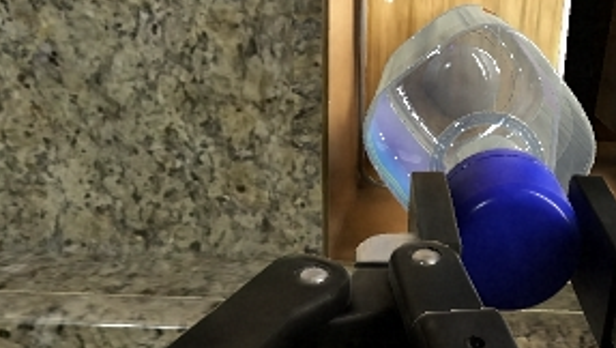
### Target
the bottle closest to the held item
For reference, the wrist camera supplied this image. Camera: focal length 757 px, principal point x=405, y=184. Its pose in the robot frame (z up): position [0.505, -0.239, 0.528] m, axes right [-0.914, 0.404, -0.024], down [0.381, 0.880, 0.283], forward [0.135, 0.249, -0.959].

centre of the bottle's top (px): x=493, y=191
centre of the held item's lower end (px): x=497, y=209
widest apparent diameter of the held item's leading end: 132 px
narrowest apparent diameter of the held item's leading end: 117 px
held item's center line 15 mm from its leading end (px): x=508, y=239
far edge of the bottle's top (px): x=507, y=236
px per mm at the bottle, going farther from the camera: 3.8
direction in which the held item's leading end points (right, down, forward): [-0.04, -0.40, 0.91]
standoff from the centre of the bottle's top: 14.3 mm
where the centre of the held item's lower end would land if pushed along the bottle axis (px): x=492, y=191

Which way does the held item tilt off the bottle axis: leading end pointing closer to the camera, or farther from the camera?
closer

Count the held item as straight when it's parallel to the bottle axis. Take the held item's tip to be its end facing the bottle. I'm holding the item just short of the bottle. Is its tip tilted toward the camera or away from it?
Toward the camera.

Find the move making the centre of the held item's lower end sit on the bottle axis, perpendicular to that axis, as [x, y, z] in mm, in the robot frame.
[-0.4, 0.1, 0.0]

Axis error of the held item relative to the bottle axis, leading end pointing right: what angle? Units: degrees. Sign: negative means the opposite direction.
-1

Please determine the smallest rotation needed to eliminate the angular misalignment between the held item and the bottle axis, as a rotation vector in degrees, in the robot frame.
[8, 1, 0]

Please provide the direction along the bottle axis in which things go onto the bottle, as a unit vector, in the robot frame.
[0.00, 0.00, -1.00]
